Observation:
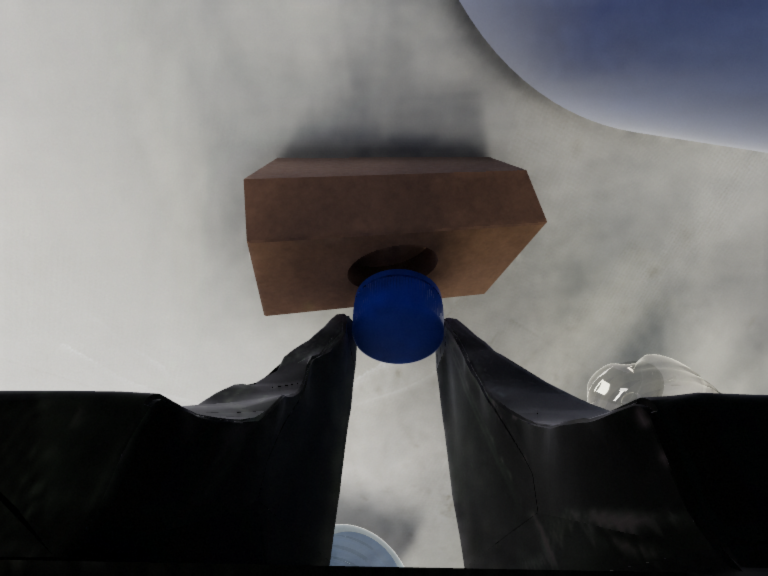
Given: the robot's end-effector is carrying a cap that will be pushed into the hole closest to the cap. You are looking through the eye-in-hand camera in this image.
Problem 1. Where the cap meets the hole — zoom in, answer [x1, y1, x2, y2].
[340, 210, 490, 360]
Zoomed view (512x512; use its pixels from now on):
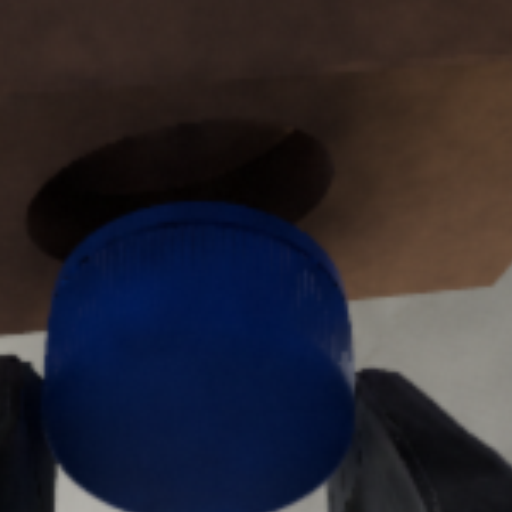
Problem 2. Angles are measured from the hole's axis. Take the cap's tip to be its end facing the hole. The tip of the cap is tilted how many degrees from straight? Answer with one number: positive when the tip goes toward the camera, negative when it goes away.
-24°
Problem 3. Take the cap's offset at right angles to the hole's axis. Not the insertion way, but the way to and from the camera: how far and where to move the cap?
7 mm closer to the camera
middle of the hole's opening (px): (180, 202)
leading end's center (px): (198, 314)
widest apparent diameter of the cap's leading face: 296 px
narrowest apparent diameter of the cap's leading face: 210 px
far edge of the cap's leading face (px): (210, 412)
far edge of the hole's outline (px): (193, 264)
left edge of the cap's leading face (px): (54, 329)
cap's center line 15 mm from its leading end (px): (198, 430)
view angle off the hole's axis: 64°
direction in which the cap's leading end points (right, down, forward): [0.02, -0.68, 0.73]
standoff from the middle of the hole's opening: 0.009 m
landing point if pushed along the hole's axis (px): (181, 234)
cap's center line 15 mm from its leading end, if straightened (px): (228, 459)
